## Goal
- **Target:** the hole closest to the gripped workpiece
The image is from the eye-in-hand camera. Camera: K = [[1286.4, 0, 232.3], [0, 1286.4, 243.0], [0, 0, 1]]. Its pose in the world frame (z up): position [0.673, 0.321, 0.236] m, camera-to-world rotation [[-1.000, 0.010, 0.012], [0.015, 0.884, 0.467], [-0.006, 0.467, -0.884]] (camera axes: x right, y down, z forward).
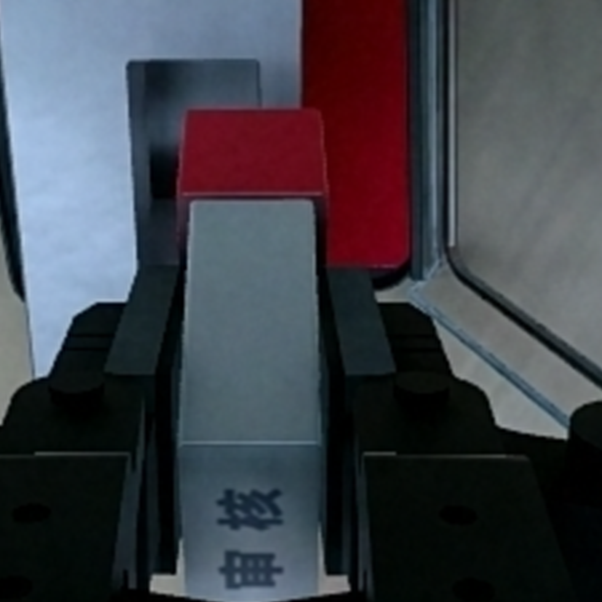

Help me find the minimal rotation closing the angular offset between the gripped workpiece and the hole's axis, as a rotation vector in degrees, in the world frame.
[6, -1, 0]

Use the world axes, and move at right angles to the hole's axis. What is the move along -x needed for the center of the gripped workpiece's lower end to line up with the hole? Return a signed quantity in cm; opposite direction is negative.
-0.86

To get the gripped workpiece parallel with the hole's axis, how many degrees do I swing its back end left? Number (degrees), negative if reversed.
-1

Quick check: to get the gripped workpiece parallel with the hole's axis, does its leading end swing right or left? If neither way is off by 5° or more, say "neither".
neither

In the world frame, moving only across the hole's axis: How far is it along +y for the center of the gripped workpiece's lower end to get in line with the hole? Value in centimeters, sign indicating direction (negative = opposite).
-0.05

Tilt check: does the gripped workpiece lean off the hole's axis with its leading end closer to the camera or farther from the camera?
closer

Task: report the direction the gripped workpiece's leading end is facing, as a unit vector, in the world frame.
[-0.01, -0.10, -0.99]

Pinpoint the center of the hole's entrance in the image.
[196, 178]

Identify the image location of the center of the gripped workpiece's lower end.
[253, 223]

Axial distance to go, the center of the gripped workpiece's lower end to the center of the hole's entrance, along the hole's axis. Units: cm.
1.42 cm

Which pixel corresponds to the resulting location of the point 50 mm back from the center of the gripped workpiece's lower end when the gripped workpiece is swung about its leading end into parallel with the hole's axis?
[257, 434]

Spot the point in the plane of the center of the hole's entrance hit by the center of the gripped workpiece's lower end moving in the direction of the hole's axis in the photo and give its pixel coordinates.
[253, 180]
